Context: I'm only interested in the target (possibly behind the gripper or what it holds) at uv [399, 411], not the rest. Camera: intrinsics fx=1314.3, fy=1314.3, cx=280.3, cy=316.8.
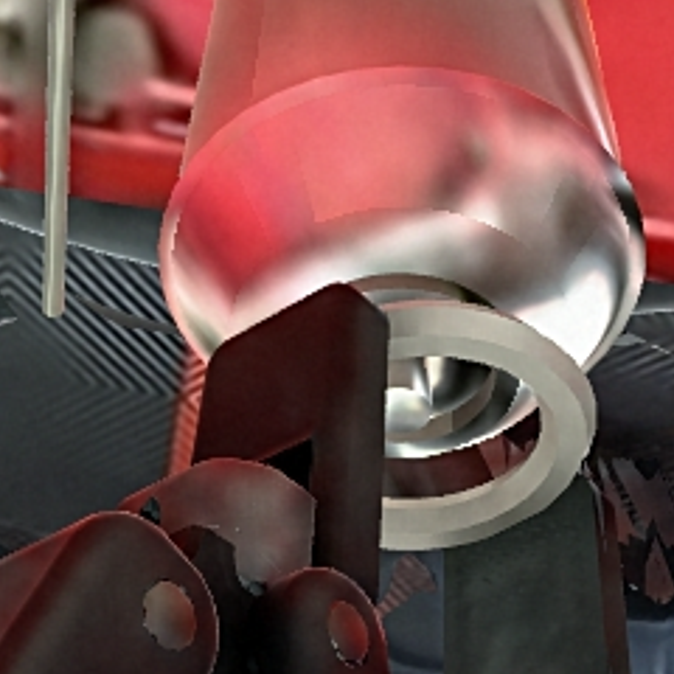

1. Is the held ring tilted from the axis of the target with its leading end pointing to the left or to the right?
Left
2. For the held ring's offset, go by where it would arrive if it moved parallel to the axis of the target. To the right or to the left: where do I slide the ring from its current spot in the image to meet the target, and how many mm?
To the left, 2.2 mm
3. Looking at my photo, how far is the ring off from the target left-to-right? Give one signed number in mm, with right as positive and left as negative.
+2.2 mm
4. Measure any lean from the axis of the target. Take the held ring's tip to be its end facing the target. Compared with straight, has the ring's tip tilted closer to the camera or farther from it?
Closer to the camera.
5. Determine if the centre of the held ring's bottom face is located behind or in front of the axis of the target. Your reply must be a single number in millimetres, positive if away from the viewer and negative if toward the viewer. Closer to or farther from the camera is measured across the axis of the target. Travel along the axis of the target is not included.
-2.2
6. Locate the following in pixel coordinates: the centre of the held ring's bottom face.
x=417, y=416
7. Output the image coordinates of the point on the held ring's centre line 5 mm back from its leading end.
x=420, y=448
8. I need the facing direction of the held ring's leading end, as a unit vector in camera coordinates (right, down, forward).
[0.00, -0.69, 0.72]
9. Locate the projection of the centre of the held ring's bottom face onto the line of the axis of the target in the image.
x=399, y=428
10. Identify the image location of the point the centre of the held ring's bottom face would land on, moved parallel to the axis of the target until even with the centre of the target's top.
x=417, y=398
